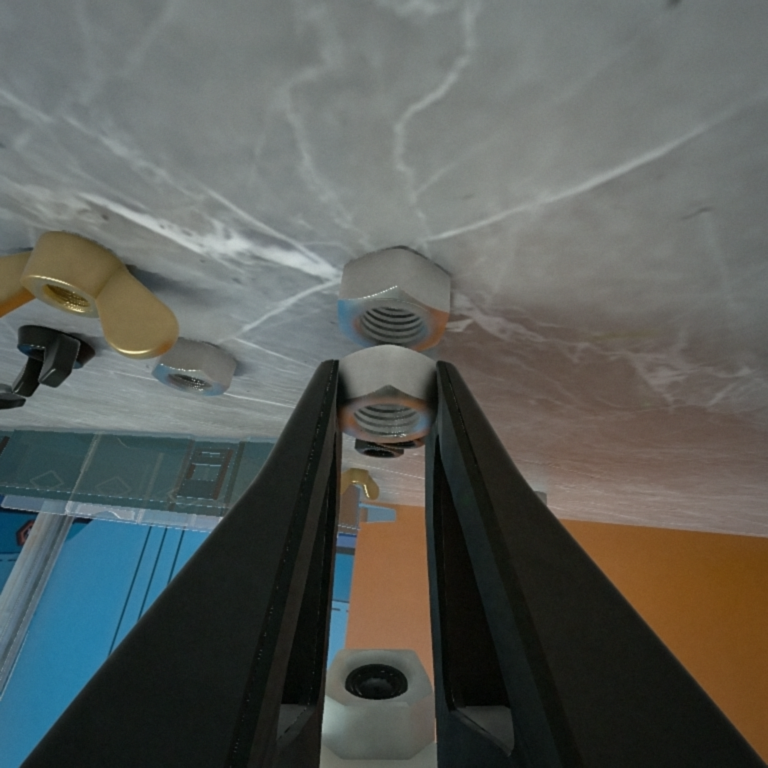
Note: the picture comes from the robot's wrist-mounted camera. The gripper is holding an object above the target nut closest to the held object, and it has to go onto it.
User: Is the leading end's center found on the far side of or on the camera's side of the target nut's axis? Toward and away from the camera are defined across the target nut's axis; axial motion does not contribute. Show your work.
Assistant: Leading end at (386, 375), target nut at (390, 329)
Gap along the axis ≈ 7.8 mm
Pushed straight on, it lands at (389, 346)
Its miss has a component of 17.2 px away from the camera
Scale that way ≈ 2.21 px/mm
Offset = 17.2 / 2.21 = 7.8 mm
Answer: far side
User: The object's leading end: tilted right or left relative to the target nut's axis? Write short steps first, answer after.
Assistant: Leading end at (386, 375)
10 mm back along its center line: (386, 413)
If it were straight, that would be at (382, 416)
The difference has a component of 3.7 px right
At about 4.52 px/mm, that's 3.7 / 4.52 = 0.8 mm
Its back end leans asin(0.8 / 10) = 5° that way, so its leading end points left
Answer: left
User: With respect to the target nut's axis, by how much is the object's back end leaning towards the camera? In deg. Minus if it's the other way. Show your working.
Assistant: If it were straight, the object would be seen about 65° from end-on
It's seen about 56° from end-on
Its back end leans 65 - 56 = 9° towards the camera, so its leading end points away from the camera
Answer: 9
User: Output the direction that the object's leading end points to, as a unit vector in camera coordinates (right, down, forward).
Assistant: [0.01, -0.84, 0.54]
